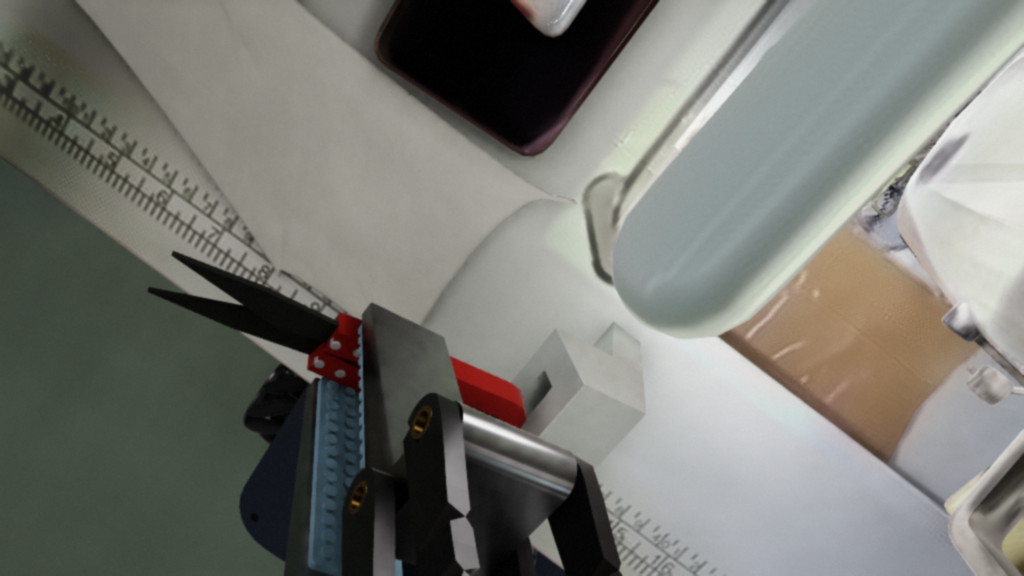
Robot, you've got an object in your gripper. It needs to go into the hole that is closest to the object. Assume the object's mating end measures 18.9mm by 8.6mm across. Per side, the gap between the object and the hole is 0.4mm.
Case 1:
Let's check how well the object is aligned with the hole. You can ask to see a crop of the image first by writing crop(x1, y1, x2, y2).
crop(420, 340, 600, 520)
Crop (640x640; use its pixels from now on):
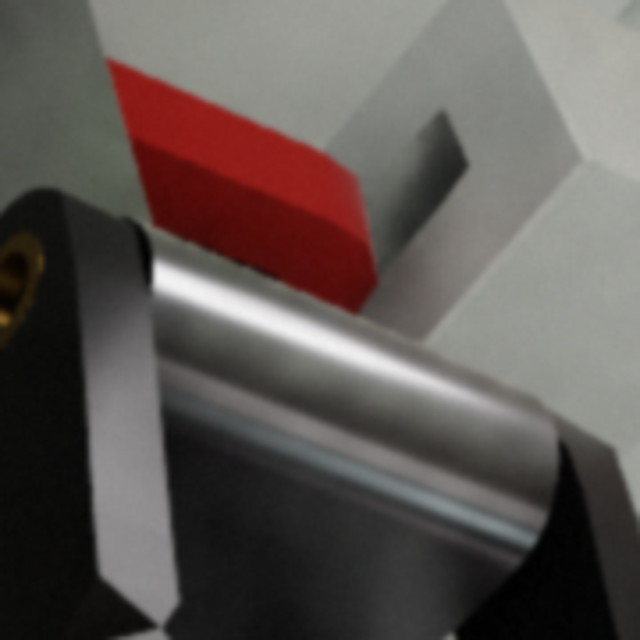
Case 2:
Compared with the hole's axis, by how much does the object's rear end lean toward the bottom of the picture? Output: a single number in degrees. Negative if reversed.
+1
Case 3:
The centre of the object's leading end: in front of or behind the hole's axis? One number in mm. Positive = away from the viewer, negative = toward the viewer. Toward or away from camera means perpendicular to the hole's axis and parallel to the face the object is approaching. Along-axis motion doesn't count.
+0.2
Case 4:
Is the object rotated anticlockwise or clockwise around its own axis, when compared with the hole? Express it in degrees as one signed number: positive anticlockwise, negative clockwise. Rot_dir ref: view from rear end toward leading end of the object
-12
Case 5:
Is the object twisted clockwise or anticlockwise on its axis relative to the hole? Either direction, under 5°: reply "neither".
clockwise
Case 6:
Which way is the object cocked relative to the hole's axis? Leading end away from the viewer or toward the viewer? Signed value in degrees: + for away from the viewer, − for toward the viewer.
+2
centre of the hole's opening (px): (388, 215)
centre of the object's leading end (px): (345, 283)
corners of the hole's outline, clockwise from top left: (442, 102), (471, 170), (335, 329), (311, 258)
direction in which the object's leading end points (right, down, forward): [0.77, 0.40, 0.50]
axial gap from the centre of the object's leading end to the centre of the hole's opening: 1.3 mm
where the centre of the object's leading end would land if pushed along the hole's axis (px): (356, 288)
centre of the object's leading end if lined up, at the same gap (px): (377, 210)
